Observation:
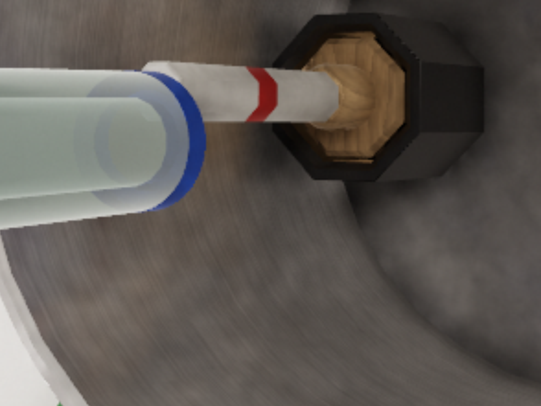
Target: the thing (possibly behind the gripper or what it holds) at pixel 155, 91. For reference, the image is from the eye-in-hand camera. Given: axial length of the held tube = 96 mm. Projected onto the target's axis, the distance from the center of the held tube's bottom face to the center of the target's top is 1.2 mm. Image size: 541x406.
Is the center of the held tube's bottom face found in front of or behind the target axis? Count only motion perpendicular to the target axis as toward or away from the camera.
Behind
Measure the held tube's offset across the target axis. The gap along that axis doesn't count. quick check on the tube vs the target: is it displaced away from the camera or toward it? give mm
away from the camera, 1 mm
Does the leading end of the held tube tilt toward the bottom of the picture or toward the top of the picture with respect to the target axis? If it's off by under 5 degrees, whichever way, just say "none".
none
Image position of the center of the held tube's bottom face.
(147, 140)
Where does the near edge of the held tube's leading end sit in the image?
(206, 142)
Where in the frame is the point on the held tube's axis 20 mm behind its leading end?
(86, 143)
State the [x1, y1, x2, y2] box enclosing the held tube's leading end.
[91, 71, 206, 210]
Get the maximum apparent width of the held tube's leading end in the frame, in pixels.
140
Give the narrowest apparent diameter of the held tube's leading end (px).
115
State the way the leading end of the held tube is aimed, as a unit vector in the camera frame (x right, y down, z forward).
[0.50, 0.02, 0.86]
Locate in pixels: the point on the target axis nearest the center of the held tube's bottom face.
(152, 91)
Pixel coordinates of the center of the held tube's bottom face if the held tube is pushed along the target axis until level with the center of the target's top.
(151, 140)
